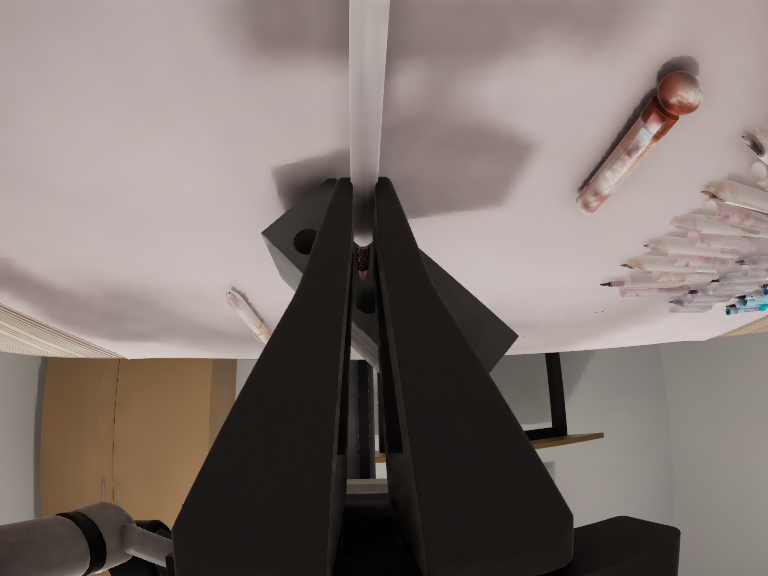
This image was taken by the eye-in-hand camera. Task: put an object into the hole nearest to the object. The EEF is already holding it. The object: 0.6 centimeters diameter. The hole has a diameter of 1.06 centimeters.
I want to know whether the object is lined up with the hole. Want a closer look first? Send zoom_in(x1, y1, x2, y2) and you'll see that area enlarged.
zoom_in(300, 210, 430, 340)
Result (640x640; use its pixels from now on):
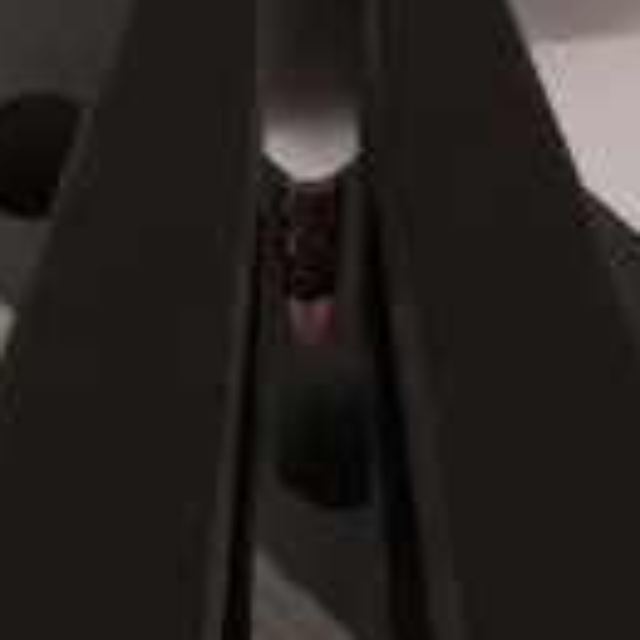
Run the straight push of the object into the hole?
Not yet. Swing the object's tail end 7° closer to the camera, pivoting on its leading end. Move the object 2.6 mm right and 1.9 mm closer to the camera. Then guide it straight in.
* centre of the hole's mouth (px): (342, 436)
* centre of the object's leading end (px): (308, 341)
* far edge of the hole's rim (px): (346, 363)
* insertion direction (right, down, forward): [-0.06, 0.36, 0.93]
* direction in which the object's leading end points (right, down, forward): [-0.05, 0.46, 0.88]
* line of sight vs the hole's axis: 19°
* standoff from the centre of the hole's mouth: 12.1 mm
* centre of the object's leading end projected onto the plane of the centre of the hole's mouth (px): (306, 407)
